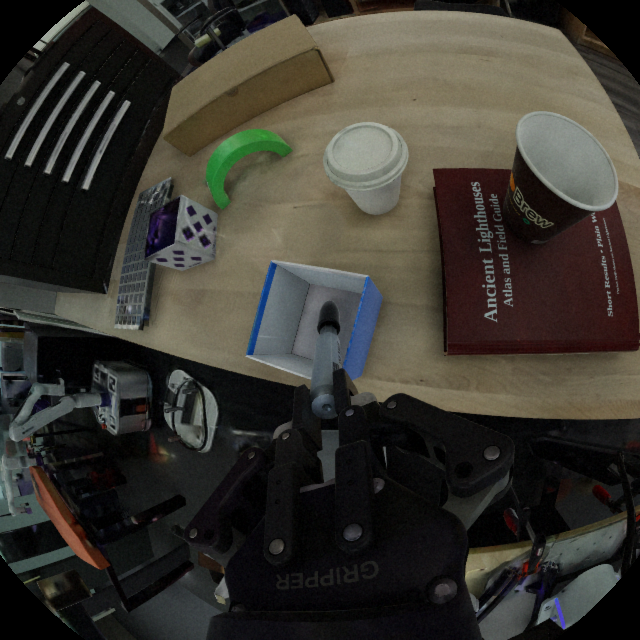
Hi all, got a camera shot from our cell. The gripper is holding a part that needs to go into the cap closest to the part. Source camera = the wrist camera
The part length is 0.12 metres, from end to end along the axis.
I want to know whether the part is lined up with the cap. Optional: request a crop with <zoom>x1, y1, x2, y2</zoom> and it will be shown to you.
<zoom>280, 290, 380, 390</zoom>
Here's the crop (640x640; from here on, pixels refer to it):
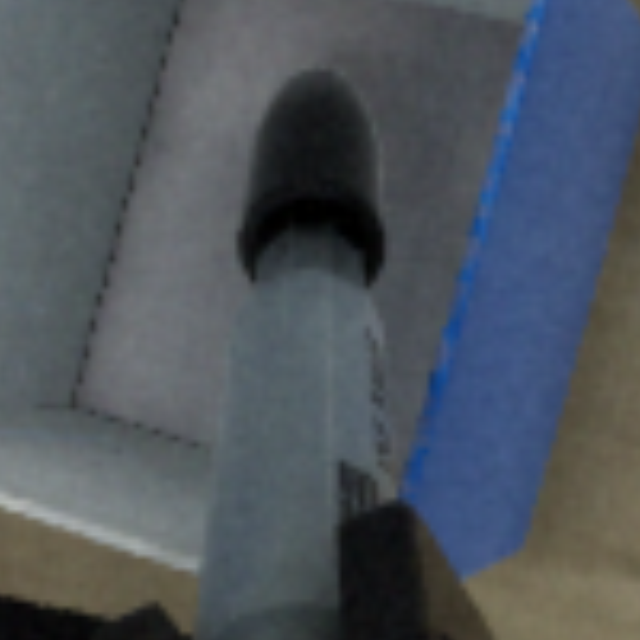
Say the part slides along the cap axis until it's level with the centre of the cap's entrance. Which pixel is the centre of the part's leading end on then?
(311, 264)
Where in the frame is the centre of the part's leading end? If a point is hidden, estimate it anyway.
(310, 275)
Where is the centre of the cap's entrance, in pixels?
(312, 248)
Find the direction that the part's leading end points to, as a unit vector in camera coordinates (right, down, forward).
[0.03, -0.31, 0.95]
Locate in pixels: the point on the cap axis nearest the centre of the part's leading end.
(311, 259)
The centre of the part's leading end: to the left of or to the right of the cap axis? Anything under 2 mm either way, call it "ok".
ok
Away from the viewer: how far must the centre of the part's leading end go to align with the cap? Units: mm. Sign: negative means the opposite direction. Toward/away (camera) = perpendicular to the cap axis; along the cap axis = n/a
-3
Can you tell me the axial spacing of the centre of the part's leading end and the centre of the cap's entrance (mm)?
3
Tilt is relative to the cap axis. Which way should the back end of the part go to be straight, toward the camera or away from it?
Away from the camera, by 11°.
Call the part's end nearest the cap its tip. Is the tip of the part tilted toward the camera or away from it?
away
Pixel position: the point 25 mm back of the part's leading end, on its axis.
(309, 341)
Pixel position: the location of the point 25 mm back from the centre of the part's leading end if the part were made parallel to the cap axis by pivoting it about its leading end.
(305, 371)
